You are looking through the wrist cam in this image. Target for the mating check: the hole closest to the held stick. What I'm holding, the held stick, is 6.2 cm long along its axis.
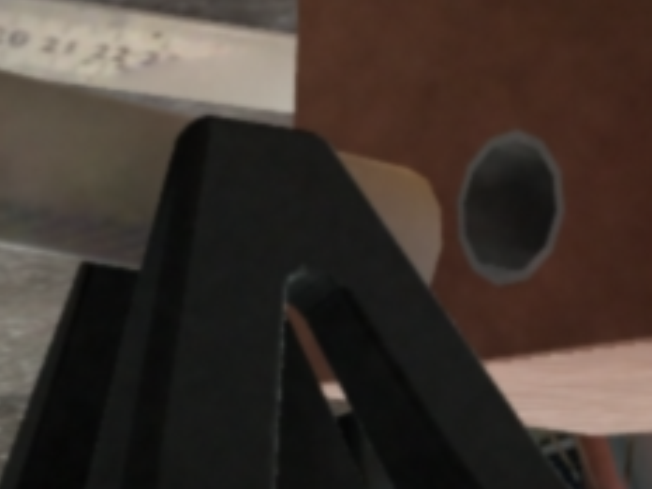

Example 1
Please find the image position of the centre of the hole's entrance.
[507, 206]

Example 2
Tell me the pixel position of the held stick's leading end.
[397, 239]

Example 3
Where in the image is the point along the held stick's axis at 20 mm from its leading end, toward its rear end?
[226, 204]

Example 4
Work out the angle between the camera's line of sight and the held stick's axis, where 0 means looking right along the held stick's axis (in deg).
53

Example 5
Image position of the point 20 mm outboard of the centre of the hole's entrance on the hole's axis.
[366, 170]

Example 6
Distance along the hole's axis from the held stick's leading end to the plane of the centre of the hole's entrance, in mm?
17.9 mm

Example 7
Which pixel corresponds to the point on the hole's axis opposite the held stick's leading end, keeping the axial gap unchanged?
[382, 174]

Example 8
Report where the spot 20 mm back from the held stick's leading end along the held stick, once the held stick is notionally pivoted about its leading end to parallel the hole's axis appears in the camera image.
[228, 201]

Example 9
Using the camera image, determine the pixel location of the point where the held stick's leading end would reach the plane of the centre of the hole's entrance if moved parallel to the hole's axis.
[528, 268]

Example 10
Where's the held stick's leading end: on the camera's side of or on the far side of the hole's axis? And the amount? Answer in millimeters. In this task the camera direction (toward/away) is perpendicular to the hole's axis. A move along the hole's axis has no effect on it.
4.6 mm to the camera's side

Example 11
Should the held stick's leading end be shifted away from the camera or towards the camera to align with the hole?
Away

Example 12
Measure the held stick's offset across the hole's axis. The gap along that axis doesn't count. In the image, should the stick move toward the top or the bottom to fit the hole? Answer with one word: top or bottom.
top

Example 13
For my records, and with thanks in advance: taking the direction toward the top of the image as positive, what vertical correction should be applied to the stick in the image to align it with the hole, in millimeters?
+5.9 mm

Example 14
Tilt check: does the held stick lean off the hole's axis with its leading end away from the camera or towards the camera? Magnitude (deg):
1 degree towards

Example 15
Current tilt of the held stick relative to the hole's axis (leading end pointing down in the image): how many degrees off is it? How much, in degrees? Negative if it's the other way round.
-1

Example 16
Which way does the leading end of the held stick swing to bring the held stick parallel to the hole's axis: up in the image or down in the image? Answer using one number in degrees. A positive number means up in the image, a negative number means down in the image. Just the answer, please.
-1

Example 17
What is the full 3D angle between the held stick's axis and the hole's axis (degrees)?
1
